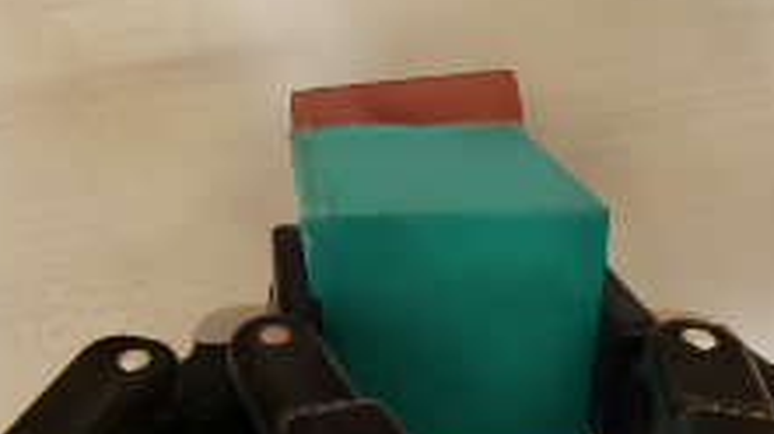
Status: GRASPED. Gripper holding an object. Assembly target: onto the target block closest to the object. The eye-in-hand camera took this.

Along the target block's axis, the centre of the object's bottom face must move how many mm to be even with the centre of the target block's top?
Can't tell exactly when looking along the axis: probably 5 to 26 mm. A side view would help.
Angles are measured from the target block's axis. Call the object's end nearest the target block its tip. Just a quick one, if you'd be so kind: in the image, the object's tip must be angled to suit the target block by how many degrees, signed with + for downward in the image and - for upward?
+15.9°
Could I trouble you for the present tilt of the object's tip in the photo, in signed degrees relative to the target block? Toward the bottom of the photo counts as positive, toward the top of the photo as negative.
-15.9°
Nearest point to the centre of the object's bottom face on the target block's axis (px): [417, 197]
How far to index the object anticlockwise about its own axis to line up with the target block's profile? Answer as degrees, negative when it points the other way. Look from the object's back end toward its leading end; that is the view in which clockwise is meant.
4.7
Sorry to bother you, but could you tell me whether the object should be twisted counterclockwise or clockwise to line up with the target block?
Counterclockwise
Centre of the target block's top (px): [412, 192]
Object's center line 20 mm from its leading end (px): [421, 272]
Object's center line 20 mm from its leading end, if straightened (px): [409, 242]
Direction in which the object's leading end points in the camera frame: [0.01, -0.26, 0.96]
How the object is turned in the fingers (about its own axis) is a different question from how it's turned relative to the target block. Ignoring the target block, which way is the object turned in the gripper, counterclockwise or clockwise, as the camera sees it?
It's turned counterclockwise in the gripper.
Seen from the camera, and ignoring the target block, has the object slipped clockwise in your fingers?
No
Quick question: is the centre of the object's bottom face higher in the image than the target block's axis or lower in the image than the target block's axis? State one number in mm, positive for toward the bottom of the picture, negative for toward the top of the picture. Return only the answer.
6
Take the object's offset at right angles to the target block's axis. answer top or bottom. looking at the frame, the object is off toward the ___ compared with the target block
bottom
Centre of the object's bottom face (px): [402, 229]
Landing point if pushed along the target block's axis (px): [398, 221]
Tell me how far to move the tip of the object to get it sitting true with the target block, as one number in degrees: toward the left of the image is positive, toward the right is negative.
-6.3°
